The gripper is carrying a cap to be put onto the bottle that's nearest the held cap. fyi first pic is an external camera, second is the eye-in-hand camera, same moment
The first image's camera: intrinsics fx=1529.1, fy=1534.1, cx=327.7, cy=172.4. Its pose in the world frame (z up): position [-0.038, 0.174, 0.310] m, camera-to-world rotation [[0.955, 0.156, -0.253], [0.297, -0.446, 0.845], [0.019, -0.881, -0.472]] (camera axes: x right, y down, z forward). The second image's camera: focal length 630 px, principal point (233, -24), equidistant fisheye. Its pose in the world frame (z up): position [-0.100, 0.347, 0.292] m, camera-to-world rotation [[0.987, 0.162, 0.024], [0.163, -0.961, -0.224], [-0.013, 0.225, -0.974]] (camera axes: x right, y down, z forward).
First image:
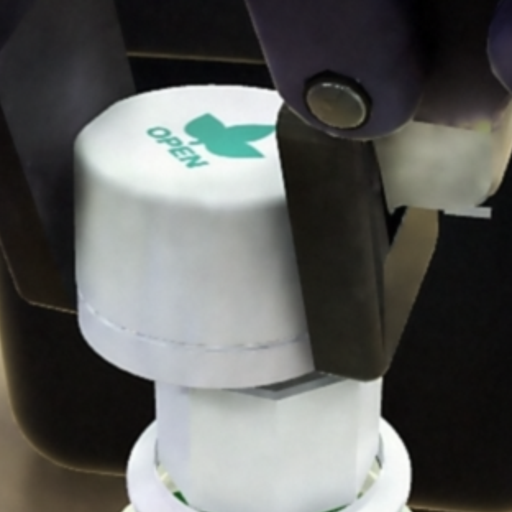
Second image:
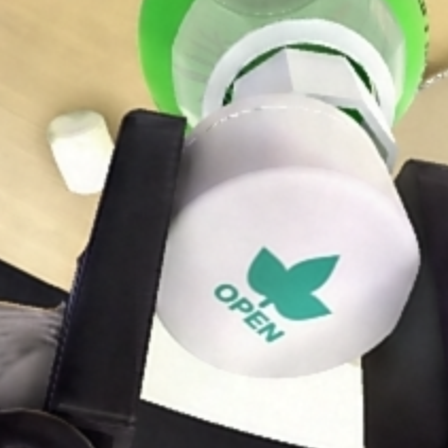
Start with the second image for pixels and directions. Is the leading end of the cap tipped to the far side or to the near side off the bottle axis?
far side
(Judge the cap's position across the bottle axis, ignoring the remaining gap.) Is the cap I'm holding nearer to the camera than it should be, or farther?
It's farther than it should be.
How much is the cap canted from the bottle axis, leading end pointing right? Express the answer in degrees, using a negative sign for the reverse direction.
-1.5
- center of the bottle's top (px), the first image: (270, 330)
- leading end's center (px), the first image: (219, 314)
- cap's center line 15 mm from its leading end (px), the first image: (221, 187)
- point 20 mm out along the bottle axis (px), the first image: (270, 167)
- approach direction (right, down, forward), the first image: [-0.02, 0.88, 0.47]
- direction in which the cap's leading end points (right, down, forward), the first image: [-0.04, 0.91, 0.42]
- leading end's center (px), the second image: (274, 195)
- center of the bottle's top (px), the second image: (311, 170)
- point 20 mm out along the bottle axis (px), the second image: (328, 260)
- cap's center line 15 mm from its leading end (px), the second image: (283, 258)
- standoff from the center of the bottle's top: 0.29 cm
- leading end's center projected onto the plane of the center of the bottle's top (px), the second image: (273, 184)
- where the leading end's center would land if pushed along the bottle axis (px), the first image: (219, 337)
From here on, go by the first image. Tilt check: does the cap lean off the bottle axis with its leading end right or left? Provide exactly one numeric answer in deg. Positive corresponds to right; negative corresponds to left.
-1.6
